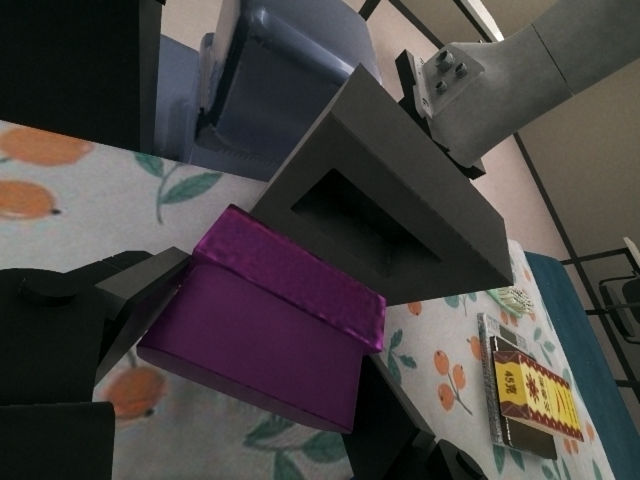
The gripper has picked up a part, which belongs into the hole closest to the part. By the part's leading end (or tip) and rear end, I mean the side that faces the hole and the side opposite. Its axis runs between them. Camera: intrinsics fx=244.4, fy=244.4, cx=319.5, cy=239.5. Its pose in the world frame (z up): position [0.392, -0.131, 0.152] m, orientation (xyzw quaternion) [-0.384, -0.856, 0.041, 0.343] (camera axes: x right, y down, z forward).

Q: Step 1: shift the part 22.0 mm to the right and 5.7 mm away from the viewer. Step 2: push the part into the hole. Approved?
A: Not yet. Tilt the part's rear end 2.7 degrees to the left and 6.9 degrees away from the viewer, pivoting on its leading end. Roll it 4.5 degrees clockwise, as seen from its rear end. Then make that move, and guide it straight in.

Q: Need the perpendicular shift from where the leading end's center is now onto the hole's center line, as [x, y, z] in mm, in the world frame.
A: [-4.7, 21.7, 5.1]

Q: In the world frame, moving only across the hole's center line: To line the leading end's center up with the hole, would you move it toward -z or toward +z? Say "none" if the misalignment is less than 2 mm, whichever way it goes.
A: +z

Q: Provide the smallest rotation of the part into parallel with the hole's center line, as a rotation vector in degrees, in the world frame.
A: [-2, 7, 1]

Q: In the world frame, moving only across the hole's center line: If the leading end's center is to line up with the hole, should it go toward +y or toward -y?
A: +y
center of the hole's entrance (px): (364, 234)
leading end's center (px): (295, 273)
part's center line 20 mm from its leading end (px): (275, 322)
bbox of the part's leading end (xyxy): [208, 201, 387, 320]
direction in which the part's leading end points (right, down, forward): [0.25, -0.71, 0.66]
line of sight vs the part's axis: 57.9 degrees
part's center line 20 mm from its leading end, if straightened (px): (273, 324)
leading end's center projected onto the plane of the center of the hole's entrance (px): (322, 211)
